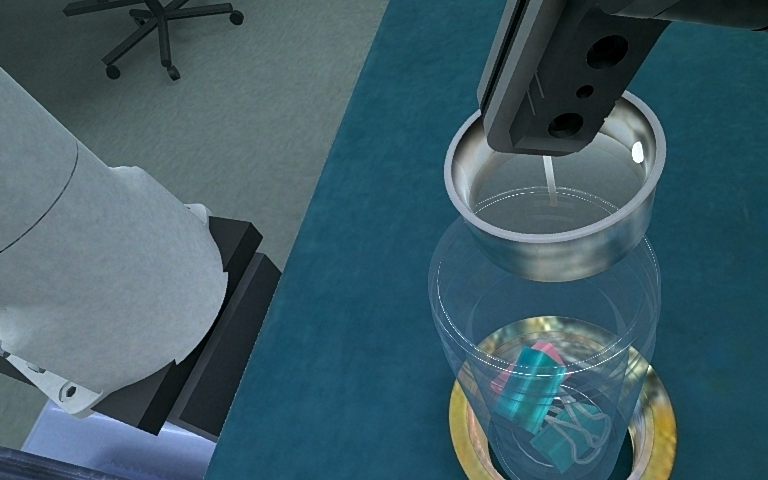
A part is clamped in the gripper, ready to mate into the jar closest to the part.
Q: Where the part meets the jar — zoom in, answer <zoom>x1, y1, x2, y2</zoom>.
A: <zoom>338, 50, 768, 480</zoom>
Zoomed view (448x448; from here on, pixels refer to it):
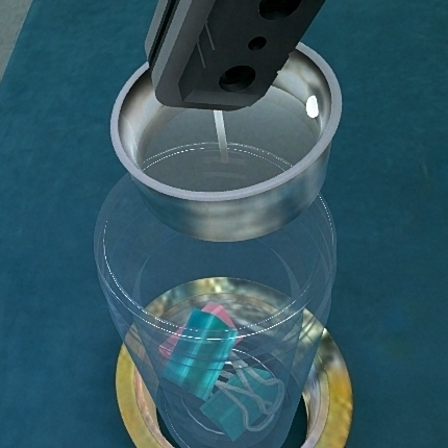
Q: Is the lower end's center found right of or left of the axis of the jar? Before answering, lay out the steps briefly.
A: Lower end at [225, 161], jar at [206, 229]
Gap along the axis ≈ 10.0 mm
Pushed straight in, it lands at [226, 183]
Its miss has a component of 22.9 px right
Scale that way ≈ 3.87 px/mm
Offset = 22.9 / 3.87 = 5.9 mm
Final answer: right
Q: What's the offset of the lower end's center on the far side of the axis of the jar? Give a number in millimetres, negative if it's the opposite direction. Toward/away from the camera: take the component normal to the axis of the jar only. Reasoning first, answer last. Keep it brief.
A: Lower end at [225, 161], jar at [206, 229]
Gap along the axis ≈ 10.0 mm
Pushed straight in, it lands at [226, 183]
Its miss has a component of 44.8 px away from the camera
Scale that way ≈ 3.12 px/mm
Offset = 44.8 / 3.12 = 14.4 mm
Final answer: 14.4
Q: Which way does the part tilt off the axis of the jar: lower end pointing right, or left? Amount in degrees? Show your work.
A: Lower end at [225, 161]
10 mm back along its center line: [221, 138]
If it were straight, that would be at [224, 137]
The difference has a component of 2.8 px left
At about 4.27 px/mm, that's 2.8 / 4.27 = 0.7 mm
Its top leans asin(0.7 / 10) = 4° that way, so its lower end points right
Final answer: right, 4 deg
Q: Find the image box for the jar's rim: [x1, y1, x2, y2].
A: [105, 149, 321, 326]
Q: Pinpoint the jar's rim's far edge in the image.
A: [202, 148]
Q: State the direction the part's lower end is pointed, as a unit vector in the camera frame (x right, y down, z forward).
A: [0.35, 0.54, 0.77]
